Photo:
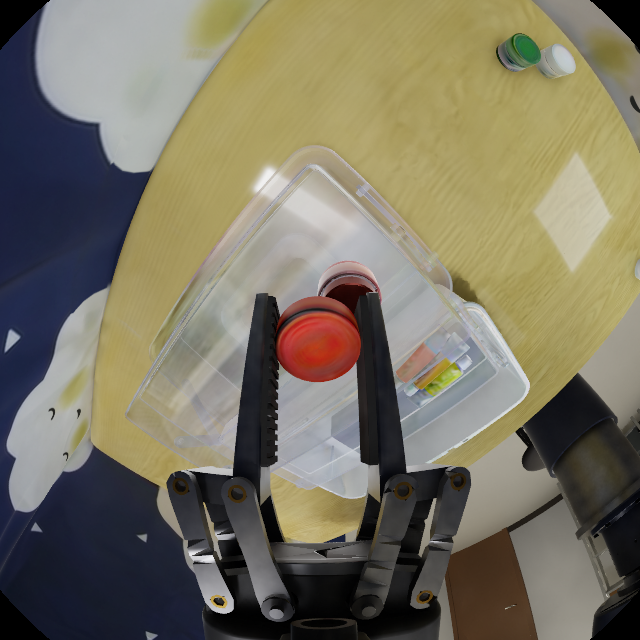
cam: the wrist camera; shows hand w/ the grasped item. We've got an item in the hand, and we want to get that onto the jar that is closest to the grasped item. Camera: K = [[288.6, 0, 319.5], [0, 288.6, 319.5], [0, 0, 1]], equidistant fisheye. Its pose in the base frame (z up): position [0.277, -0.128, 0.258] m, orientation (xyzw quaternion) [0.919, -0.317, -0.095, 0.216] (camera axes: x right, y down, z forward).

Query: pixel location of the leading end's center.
(317,333)

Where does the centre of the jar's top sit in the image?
(350,310)

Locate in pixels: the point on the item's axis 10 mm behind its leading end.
(317,346)

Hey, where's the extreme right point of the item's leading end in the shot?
(358,331)

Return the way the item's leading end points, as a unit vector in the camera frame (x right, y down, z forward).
[-0.02, -0.45, 0.89]

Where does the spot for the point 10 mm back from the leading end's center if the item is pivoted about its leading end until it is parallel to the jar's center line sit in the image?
(316,346)

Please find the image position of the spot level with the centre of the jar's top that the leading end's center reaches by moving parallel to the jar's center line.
(319,314)

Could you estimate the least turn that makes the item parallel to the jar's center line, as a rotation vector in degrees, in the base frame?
[-2, -3, 0]

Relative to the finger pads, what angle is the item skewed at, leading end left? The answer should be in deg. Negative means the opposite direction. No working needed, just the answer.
0

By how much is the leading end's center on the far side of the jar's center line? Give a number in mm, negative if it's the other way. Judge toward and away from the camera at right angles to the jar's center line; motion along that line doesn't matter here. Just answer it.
1.2

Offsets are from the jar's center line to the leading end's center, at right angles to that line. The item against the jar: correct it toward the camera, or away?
toward the camera

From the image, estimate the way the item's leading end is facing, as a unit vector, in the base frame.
[-0.04, 0.03, -1.00]

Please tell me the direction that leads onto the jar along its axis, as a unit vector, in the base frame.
[0.00, 0.00, -1.00]
